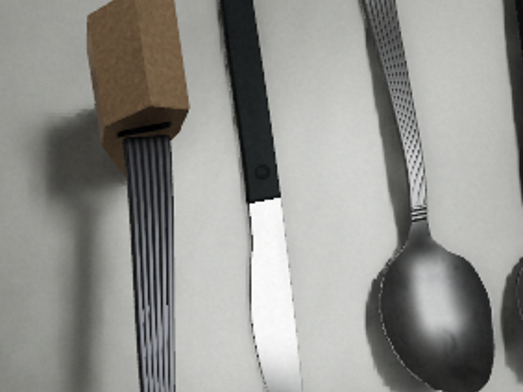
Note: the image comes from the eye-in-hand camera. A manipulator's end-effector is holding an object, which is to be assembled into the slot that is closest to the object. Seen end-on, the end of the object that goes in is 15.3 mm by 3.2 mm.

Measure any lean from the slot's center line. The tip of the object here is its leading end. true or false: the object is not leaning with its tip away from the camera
false
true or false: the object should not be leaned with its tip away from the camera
true
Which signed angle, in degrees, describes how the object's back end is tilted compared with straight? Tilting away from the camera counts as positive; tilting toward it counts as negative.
-8°
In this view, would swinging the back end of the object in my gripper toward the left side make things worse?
Yes
